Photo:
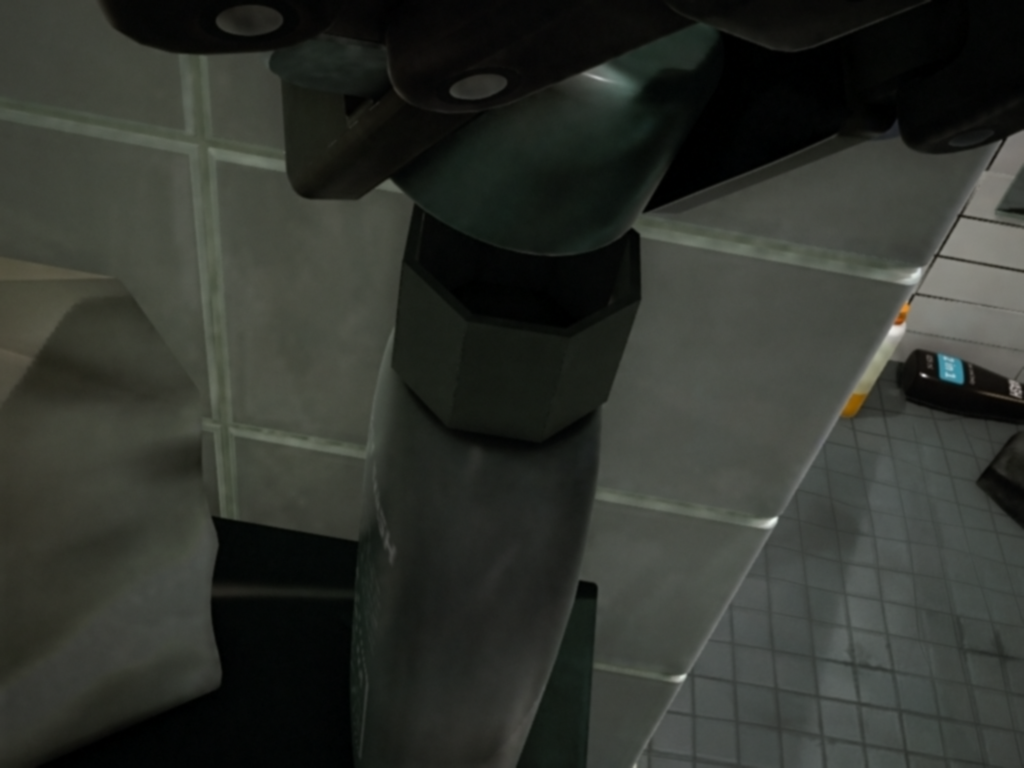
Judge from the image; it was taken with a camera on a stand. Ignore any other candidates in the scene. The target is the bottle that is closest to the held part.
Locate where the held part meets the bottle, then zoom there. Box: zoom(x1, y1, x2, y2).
zoom(240, 0, 800, 560)
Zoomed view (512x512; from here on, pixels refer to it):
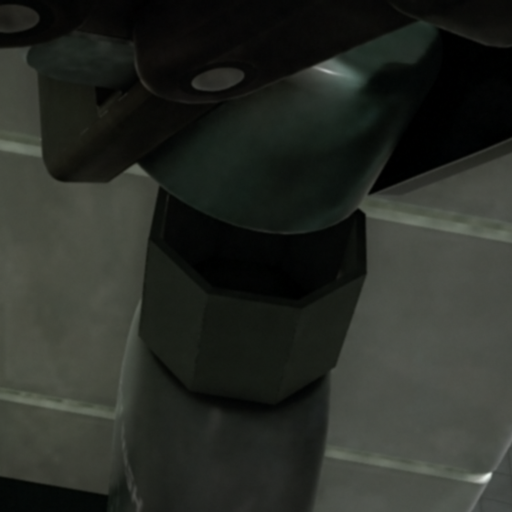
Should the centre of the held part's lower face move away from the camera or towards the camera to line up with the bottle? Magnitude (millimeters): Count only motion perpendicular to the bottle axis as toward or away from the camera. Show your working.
Leading end at [236, 140], bottle at [260, 225]
Gap along the axis ≈ 11.2 mm
Pushed straight on, it lands at [225, 206]
Its miss has a component of 11.9 px away from the camera
Scale that way ≈ 4.76 px/mm
Offset = 11.9 / 4.76 = 2.5 mm
Final answer: towards, 2.5 mm
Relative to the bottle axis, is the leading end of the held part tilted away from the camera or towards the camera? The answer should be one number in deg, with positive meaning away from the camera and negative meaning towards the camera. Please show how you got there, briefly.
Leading end at [236, 140]
10 mm back along its center line: [264, 76]
If it were straight, that would be at [248, 72]
The difference has a component of 1.3 px away from the camera
At about 4.55 px/mm, that's 1.3 / 4.55 = 0.3 mm
Its tail end leans asin(0.3 / 10) = 2° that way, so its leading end points towards the camera
Final answer: -2
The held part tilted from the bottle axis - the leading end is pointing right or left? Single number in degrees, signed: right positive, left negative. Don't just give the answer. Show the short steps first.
Leading end at [236, 140]
10 mm back along its center line: [264, 76]
If it were straight, that would be at [248, 72]
The difference has a component of 16.8 px right
At about 8.23 px/mm, that's 16.8 / 8.23 = 2.0 mm
Its tail end leans asin(2.0 / 10) = 12° that way, so its leading end points left
Final answer: -12
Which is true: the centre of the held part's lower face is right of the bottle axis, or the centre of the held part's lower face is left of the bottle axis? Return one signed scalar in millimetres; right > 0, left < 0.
-5.1
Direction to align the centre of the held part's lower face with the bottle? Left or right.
right
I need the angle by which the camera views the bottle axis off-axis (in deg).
50 deg
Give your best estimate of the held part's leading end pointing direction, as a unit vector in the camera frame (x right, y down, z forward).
[-0.35, 0.63, 0.70]
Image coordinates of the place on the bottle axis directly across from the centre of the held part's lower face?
[273, 159]
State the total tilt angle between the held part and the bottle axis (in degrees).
12 deg
